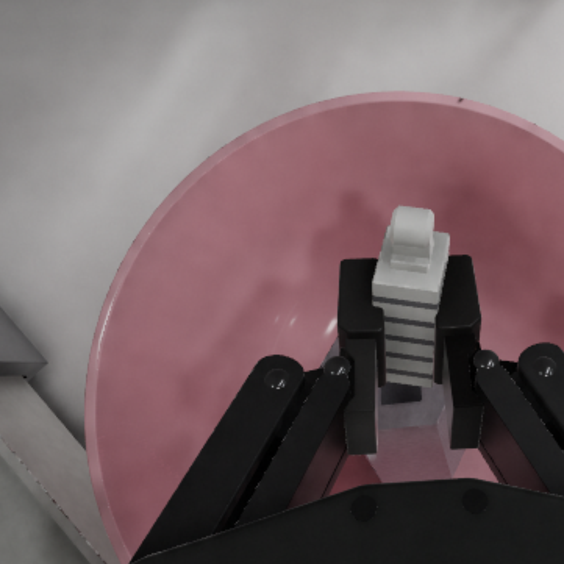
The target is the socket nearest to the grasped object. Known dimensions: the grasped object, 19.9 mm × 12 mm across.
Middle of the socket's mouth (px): (392, 363)
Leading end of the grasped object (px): (411, 343)
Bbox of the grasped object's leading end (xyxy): [373, 300, 446, 388]
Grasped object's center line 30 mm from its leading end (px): (412, 249)
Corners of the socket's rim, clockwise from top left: (365, 327), (417, 322), (421, 401), (367, 406)
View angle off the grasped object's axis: 33.8°
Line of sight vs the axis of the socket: 24.6°
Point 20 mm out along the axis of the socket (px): (380, 329)
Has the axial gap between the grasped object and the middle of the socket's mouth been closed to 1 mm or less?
No
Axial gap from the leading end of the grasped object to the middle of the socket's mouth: 36 mm
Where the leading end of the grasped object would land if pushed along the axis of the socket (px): (429, 404)
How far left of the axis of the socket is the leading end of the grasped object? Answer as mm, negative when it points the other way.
-5
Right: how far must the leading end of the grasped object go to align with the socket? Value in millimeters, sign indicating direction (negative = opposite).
-5
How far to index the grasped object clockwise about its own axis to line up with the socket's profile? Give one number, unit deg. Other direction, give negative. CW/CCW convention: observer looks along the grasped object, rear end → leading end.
-12.3
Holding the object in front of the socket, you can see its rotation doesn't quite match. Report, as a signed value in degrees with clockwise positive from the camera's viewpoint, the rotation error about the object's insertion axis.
+12.3 degrees
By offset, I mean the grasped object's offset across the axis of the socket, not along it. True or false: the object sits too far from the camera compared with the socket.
False
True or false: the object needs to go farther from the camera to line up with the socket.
True
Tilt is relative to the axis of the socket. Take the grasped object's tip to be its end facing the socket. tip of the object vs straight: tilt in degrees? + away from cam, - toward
-6.8°
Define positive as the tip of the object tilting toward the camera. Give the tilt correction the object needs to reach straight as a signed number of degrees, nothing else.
-6.8
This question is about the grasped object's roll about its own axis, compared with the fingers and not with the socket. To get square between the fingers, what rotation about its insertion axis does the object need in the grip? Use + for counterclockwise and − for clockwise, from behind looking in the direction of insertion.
12.5°
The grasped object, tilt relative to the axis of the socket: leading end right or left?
Left
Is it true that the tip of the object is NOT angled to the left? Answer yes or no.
no
